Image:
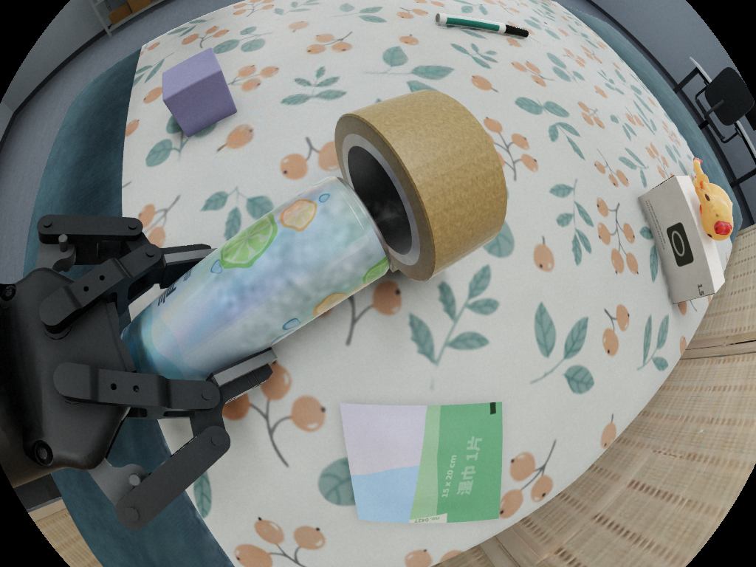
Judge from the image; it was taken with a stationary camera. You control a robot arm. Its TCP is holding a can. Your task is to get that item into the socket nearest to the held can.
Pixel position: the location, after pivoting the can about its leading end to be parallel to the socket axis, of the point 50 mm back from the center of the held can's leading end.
(274, 269)
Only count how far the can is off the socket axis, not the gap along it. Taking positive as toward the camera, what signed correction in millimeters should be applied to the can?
+7 mm
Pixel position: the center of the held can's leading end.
(364, 220)
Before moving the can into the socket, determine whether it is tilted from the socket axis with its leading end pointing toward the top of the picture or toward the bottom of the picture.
Up
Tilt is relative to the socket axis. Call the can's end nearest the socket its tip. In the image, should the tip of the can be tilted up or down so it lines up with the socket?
down
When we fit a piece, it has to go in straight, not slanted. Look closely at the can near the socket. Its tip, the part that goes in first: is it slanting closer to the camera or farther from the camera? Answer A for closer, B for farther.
A
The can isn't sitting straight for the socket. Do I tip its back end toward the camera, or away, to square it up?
Toward
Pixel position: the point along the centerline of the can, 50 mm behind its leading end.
(278, 274)
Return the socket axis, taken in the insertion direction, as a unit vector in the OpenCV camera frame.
[0.85, -0.49, 0.18]
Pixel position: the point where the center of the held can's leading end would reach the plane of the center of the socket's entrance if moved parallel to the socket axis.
(377, 213)
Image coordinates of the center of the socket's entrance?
(376, 201)
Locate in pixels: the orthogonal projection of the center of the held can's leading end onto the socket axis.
(363, 208)
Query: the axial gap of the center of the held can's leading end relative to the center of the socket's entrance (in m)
0.008 m
